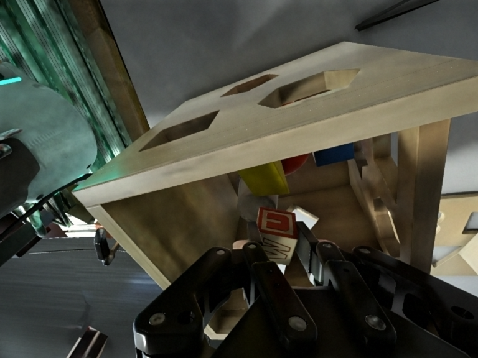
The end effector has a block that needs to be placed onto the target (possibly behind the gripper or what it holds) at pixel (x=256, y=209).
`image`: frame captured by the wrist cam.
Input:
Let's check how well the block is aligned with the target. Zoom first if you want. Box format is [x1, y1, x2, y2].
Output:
[210, 160, 330, 280]
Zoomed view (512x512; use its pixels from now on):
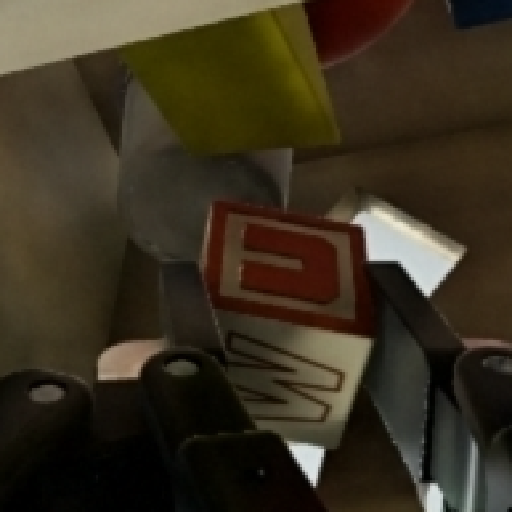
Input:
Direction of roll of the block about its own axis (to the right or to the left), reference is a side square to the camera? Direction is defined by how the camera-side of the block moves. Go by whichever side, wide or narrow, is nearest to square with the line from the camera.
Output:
right
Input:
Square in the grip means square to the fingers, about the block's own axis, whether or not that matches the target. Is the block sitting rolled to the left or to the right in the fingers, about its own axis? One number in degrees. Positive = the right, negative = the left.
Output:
5
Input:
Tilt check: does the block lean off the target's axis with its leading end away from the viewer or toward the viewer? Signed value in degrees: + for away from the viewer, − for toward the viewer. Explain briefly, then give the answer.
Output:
Leading end at (274,266)
20 mm back along its center line: (272,339)
If it were straight, that would be at (273,344)
The difference has a component of 4.7 px toward the viewer
At about 3.63 px/mm, that's 4.7 / 3.63 = 1.3 mm
Its tail end leans asin(1.3 / 20) = 4° that way, so its leading end points away from the viewer
=> 4
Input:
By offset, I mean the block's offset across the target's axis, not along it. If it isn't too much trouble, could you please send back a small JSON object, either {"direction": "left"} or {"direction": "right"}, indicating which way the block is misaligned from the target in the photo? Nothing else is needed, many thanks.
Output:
{"direction": "right"}
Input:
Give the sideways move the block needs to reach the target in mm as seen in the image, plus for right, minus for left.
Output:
-16.2 mm
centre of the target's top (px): (199,212)
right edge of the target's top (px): (286,218)
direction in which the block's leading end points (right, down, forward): [0.15, -0.50, 0.85]
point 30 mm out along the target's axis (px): (188,316)
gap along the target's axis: 15.6 mm
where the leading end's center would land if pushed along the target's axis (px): (274,215)
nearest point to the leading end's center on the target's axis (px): (193,262)
